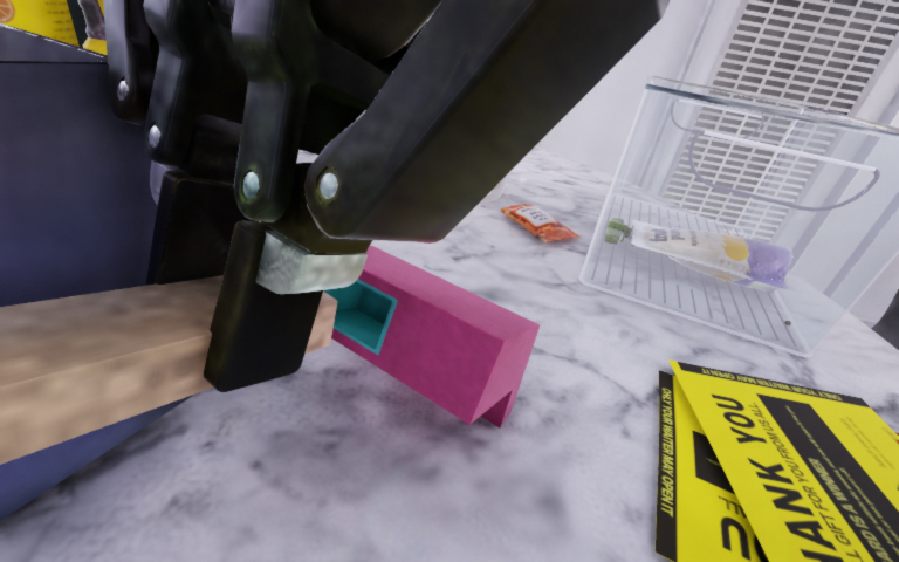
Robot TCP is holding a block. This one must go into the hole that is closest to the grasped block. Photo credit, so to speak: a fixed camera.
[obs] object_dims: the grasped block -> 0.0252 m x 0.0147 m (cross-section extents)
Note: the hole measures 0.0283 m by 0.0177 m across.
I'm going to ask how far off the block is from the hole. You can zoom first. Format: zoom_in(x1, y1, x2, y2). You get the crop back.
zoom_in(0, 2, 560, 562)
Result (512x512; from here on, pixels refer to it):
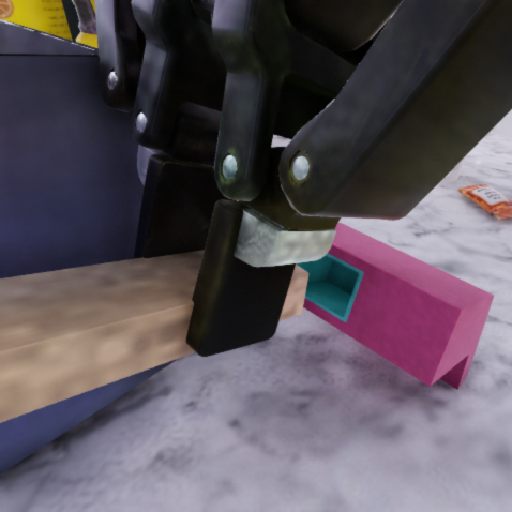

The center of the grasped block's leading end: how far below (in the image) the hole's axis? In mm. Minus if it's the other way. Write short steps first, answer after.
Leading end at (280, 275), hole at (322, 279)
Gap along the axis ≈ 20.7 mm
Pushed straight in, it lands at (322, 272)
Its miss has a component of 6.8 px toward the top of the picture
Scale that way ≈ 2.71 px/mm
Offset = 6.8 / 2.71 = 2.5 mm
Answer: -2.5

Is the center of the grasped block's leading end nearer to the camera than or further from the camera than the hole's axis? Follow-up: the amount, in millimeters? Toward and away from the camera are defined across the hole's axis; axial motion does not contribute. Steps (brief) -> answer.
Leading end at (280, 275), hole at (322, 279)
Gap along the axis ≈ 20.7 mm
Pushed straight in, it lands at (322, 272)
Its miss has a component of 1.3 px nearer to the camera
Scale that way ≈ 2.14 px/mm
Offset = 1.3 / 2.14 = 0.6 mm
Answer: 0.6 mm nearer

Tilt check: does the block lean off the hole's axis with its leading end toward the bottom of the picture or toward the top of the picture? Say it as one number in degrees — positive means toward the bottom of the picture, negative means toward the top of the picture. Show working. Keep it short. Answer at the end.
Leading end at (280, 275)
50 mm back along its center line: (81, 324)
If it were straight, that would be at (93, 291)
The difference has a component of 33.2 px toward the bottom of the picture
At about 4.85 px/mm, that's 33.2 / 4.85 = 6.8 mm
Its rear end leans asin(6.8 / 50) = 8° that way, so its leading end points toward the top of the picture
Answer: -8

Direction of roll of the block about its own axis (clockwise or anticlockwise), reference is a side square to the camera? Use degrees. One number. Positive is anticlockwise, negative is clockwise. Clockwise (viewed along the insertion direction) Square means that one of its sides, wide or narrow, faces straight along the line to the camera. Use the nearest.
-35

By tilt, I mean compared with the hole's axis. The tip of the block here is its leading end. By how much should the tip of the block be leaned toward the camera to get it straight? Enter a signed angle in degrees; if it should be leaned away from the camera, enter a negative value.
-10°

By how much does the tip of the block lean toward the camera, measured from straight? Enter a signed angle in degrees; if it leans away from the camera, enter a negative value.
10°
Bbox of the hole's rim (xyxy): [288, 242, 359, 318]
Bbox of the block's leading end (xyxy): [254, 239, 310, 314]
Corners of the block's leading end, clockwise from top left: (259, 239), (310, 272), (302, 314), (254, 278)
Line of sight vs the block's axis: 55 degrees
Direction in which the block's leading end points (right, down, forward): [0.56, -0.16, 0.81]
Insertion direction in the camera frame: [0.44, -0.01, 0.90]
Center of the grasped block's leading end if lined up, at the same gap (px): (279, 283)
